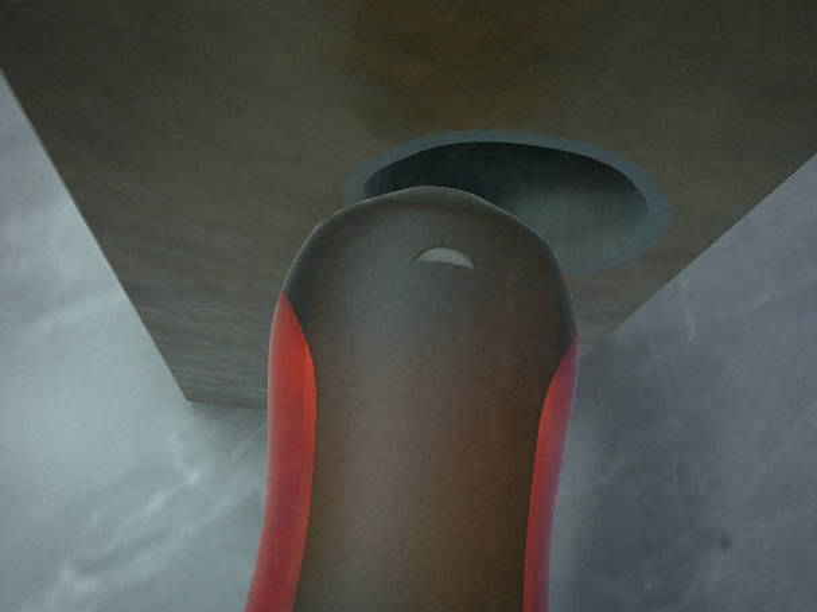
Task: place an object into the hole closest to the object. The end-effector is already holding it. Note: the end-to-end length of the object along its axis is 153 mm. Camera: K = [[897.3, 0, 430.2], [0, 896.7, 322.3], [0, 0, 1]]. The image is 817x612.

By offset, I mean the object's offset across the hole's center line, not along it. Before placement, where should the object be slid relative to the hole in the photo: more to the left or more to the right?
It should be slid more to the right.
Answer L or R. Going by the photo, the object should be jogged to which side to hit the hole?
R
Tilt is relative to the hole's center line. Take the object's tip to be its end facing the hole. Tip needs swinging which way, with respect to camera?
Away from the camera.
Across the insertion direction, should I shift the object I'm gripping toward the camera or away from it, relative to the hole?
I should shift it away from the camera.
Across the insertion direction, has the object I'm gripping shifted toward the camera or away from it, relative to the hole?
It has shifted toward the camera.
